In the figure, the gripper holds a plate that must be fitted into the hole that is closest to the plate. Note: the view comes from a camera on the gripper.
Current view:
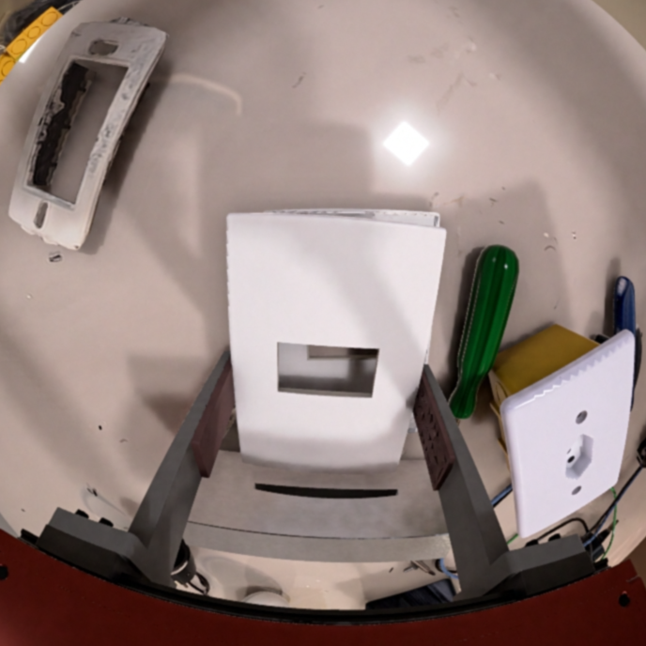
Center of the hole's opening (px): (326,493)
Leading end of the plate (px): (319,469)
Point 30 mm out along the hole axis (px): (329,453)
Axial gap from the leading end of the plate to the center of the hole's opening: 20 mm
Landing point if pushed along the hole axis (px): (317,495)
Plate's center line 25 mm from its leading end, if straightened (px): (320,431)

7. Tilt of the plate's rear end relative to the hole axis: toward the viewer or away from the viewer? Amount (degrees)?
Toward, 3°

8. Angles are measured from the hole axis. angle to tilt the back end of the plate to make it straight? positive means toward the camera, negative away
-3°

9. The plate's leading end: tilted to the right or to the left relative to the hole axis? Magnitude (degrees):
Left, 1°

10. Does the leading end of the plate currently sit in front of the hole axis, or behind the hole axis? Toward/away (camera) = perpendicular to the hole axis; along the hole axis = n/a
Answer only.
In front

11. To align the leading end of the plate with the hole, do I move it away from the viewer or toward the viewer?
Away
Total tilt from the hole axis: 3°
